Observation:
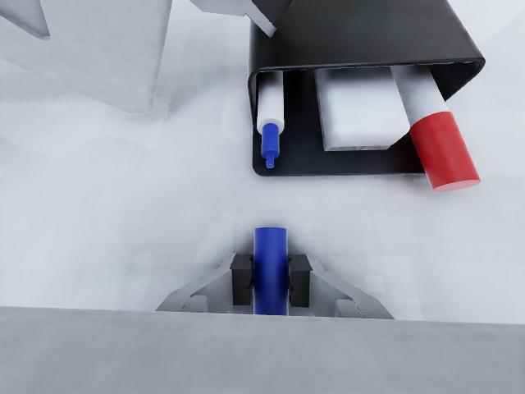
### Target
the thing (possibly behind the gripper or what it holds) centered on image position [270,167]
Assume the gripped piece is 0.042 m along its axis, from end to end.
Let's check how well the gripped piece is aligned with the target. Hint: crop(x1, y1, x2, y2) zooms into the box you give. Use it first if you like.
crop(180, 130, 370, 320)
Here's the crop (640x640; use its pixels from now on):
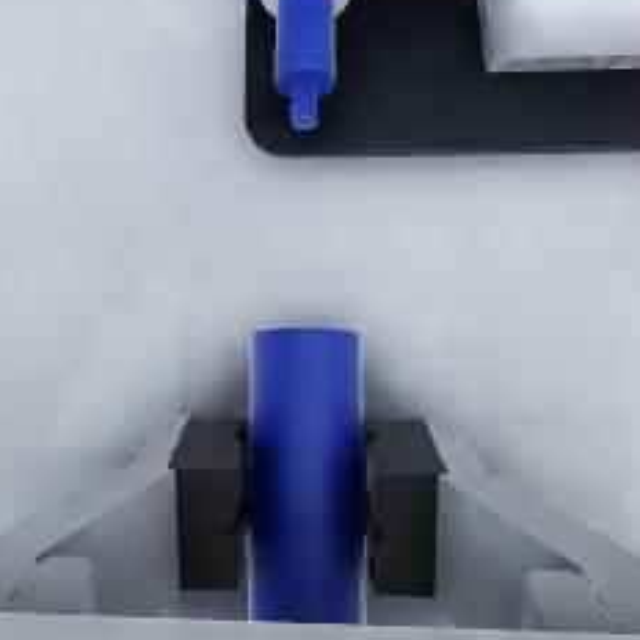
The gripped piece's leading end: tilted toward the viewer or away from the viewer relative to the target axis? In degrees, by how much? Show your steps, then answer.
If it were straight, the gripped piece would be seen about 84° from end-on
It's seen about 84° from end-on
Its back end leans 84 - 84 = 0°
=> 0 degrees
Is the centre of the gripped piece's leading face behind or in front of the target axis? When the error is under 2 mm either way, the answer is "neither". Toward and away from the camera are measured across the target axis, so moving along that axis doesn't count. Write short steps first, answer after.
Leading end at (305,335), target at (304,125)
Gap along the axis ≈ 35.5 mm
Pushed straight on, it lands at (304,147)
Its miss has a component of 21.8 px away from the viewer
Scale that way ≈ 2.53 px/mm
Offset = 21.8 / 2.53 = 8.6 mm
=> behind
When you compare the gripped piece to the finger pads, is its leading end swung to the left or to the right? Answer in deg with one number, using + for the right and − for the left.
0
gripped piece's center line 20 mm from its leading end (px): (306,462)
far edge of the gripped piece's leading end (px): (305,340)
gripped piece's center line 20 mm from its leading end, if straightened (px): (306,462)
